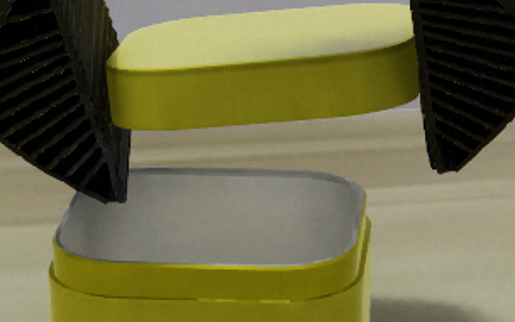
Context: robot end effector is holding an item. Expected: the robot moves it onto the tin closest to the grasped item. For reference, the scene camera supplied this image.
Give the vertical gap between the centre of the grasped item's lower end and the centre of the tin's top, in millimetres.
16

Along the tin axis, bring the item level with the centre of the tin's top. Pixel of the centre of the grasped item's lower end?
(271, 175)

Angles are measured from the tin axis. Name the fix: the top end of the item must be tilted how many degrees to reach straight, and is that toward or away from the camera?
6 degrees toward the camera

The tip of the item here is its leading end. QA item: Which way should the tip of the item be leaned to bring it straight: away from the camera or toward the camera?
The tip should be leaned 6° away from the camera.

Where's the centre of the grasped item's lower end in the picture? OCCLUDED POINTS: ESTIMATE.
(271, 93)

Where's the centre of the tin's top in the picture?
(212, 213)

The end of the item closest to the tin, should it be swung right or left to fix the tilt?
It should be swung left.

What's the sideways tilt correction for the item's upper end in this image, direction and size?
Right, 5°

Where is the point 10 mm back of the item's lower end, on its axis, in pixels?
(266, 39)

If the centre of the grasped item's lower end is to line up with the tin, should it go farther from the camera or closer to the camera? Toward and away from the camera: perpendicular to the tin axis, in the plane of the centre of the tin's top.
closer

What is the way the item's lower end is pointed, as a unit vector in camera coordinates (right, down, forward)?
[0.10, 0.96, 0.26]
